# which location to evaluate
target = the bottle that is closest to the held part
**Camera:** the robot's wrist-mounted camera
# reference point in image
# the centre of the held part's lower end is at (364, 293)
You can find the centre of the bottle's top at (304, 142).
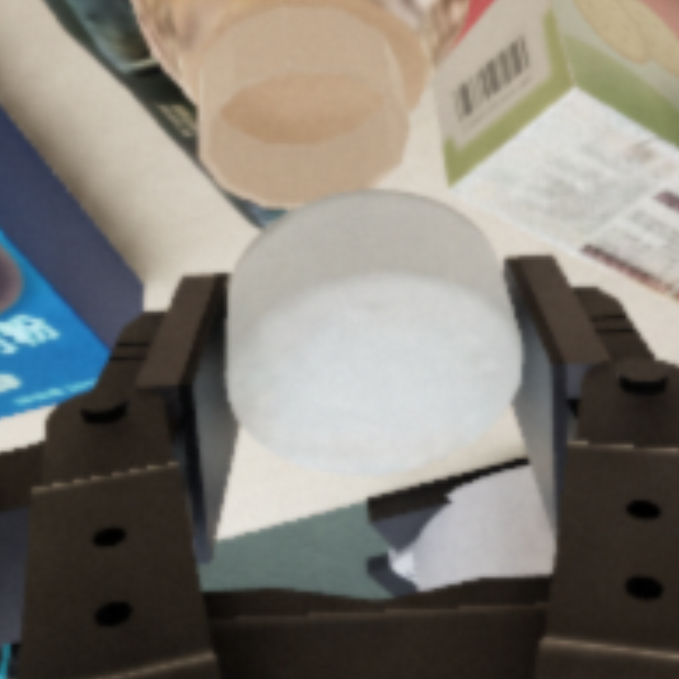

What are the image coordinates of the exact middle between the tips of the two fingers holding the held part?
(372, 344)

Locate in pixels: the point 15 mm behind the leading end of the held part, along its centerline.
(375, 375)

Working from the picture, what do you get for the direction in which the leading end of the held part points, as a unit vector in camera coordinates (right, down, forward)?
[-0.07, -0.55, 0.83]

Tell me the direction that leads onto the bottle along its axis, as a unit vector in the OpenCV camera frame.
[-0.07, -0.69, 0.72]

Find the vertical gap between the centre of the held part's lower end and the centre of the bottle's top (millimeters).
25.7 mm

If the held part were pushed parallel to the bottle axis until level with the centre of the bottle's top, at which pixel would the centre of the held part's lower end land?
(350, 159)

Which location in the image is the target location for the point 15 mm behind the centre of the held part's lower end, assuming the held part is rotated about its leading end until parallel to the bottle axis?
(374, 387)

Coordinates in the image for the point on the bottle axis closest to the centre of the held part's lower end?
(313, 277)

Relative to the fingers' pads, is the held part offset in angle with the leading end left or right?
Left

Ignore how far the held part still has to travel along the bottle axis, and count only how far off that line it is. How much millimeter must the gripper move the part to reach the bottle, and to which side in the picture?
6.9 mm to the left

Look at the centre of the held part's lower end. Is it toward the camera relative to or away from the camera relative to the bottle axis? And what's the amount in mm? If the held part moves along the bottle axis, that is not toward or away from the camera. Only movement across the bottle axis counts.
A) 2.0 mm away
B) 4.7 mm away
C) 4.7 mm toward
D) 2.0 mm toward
B

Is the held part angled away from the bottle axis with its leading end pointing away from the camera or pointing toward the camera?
Away

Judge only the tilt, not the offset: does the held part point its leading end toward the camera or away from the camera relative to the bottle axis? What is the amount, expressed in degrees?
Away, 10°
